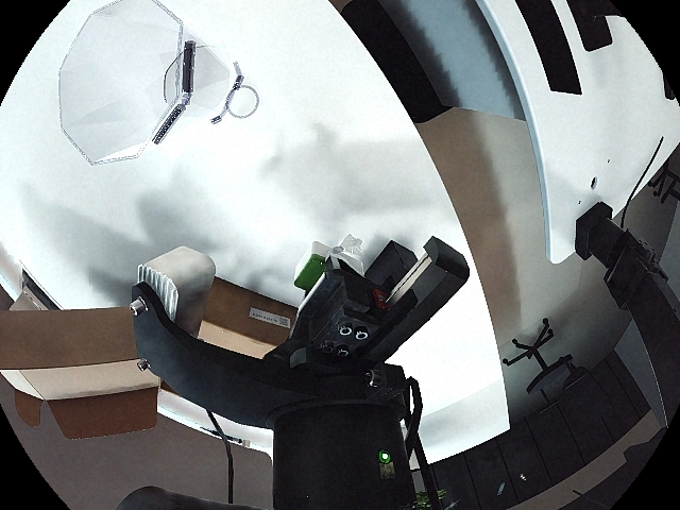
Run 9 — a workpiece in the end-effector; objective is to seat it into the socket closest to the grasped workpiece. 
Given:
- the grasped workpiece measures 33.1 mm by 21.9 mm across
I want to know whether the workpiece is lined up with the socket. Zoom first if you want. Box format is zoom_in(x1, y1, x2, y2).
zoom_in(270, 210, 410, 350)
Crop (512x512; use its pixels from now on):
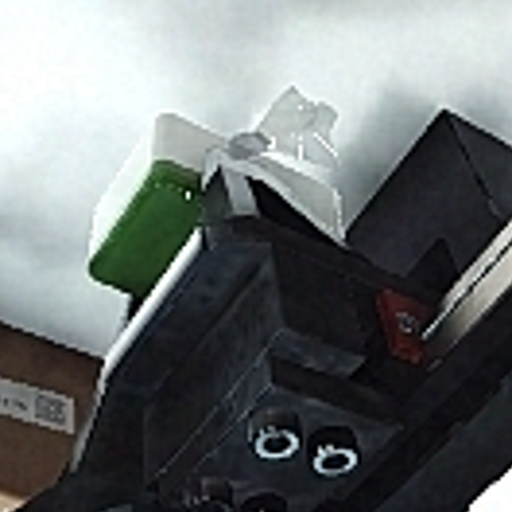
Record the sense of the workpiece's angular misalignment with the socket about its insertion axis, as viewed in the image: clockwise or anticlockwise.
clockwise
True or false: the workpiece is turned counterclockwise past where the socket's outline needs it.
False
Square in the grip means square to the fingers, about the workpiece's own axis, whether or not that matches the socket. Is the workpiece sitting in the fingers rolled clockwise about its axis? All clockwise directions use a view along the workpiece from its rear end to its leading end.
yes
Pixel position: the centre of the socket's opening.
(410, 315)
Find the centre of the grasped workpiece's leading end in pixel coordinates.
(303, 269)
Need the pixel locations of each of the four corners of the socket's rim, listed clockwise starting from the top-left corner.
(442, 233), (469, 298), (377, 396), (359, 329)
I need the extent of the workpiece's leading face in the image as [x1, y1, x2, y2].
[263, 188, 351, 348]
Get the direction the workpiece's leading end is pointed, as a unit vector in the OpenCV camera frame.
[0.85, 0.39, 0.35]
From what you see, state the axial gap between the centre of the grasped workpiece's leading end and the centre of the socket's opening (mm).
31.6 mm
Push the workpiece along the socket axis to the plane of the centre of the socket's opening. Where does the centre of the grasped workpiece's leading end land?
(415, 315)
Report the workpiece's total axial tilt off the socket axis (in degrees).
1.3°
